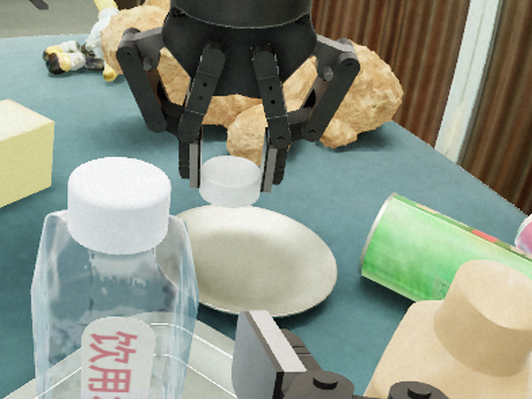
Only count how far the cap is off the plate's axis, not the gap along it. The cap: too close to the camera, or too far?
Too close
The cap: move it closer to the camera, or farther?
Farther
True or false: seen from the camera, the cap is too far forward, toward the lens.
True
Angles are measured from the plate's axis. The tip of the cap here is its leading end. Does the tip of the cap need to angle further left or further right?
Further left
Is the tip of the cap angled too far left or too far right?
Too far right
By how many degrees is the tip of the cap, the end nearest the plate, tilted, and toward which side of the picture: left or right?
3° to the right
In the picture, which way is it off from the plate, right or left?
left
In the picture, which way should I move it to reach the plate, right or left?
right
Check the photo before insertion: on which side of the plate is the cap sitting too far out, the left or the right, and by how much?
The left, 19.7 mm
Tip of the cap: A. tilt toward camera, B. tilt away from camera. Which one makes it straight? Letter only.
A
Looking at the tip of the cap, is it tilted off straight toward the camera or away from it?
Away
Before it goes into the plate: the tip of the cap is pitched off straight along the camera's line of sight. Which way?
Away from the lens
